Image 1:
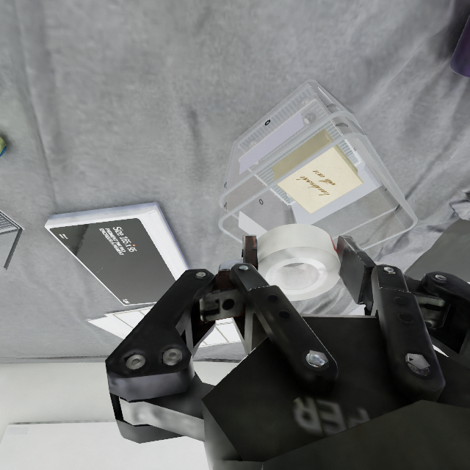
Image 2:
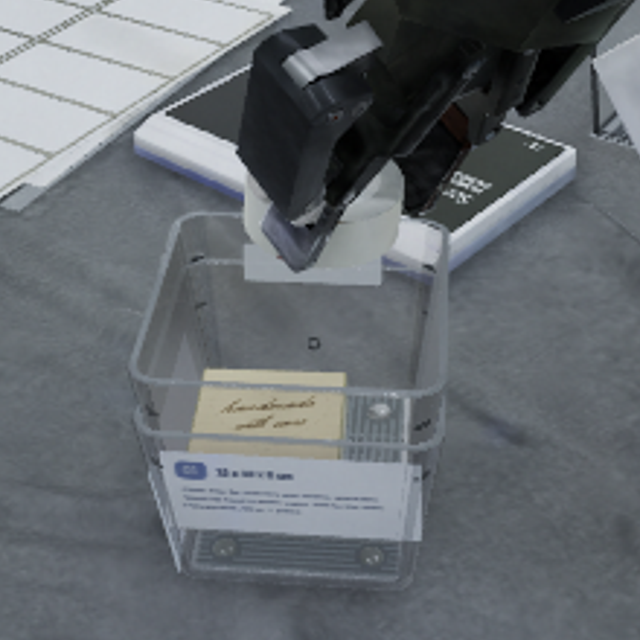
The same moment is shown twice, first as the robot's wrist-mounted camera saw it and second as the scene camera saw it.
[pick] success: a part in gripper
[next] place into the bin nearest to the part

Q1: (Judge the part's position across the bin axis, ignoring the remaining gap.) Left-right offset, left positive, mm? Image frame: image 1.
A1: 20.7 mm

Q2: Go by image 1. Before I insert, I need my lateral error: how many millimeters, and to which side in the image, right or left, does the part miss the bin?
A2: 20.7 mm, left

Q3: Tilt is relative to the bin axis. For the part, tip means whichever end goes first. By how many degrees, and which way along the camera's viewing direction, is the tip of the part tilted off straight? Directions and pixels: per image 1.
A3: 6° away from the camera

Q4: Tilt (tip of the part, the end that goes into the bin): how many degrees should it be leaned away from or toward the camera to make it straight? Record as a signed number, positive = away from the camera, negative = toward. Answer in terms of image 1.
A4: -6°

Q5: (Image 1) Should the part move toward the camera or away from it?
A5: toward

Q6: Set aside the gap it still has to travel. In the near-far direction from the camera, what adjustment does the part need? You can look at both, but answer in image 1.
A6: Move it nearer the camera.

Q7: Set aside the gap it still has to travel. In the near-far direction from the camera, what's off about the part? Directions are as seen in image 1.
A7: It's too far from the camera.
